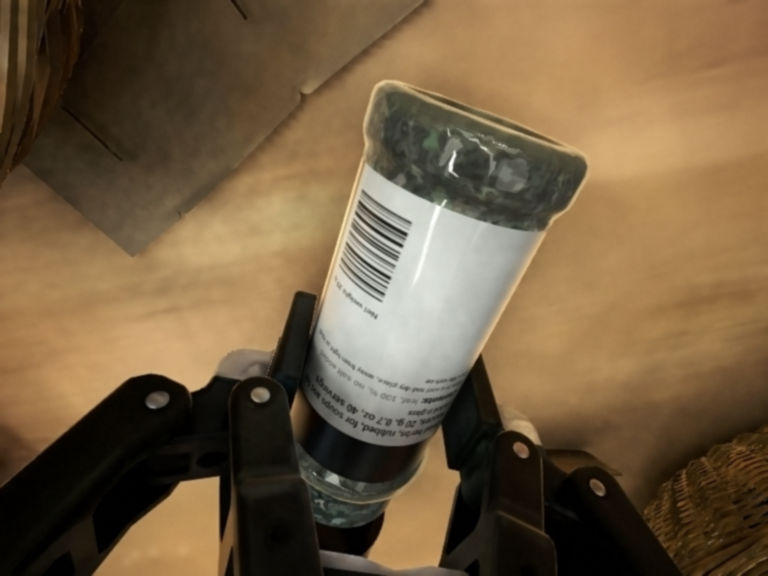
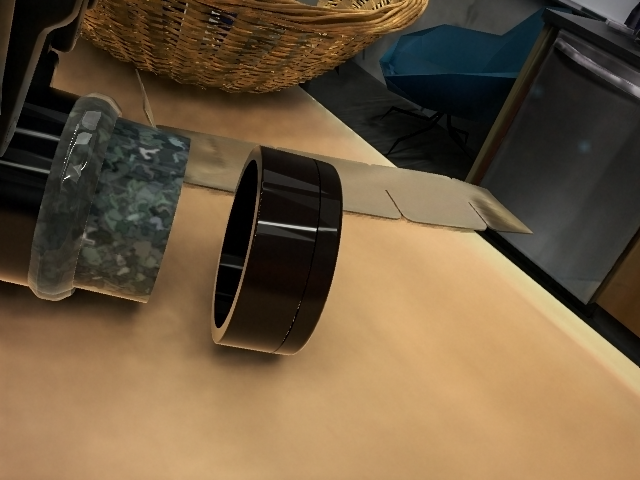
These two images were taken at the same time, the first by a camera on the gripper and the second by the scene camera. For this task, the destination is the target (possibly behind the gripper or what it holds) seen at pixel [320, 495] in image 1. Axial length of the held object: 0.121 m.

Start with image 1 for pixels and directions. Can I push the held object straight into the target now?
Not yet. Swing the held object's rear end 2.4 degrees away from the viewer, pivoting on its leading end. Move the held object 3 mm to the left. Then guide it straight in.
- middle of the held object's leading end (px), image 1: [339, 468]
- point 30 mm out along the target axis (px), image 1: [341, 438]
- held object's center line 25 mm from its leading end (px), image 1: [359, 419]
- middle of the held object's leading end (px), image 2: [167, 220]
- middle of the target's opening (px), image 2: [234, 243]
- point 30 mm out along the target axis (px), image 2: [110, 217]
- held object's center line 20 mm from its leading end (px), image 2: [83, 198]
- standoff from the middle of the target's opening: 17 mm
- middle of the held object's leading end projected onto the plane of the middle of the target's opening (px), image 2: [235, 234]
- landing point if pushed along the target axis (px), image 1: [327, 498]
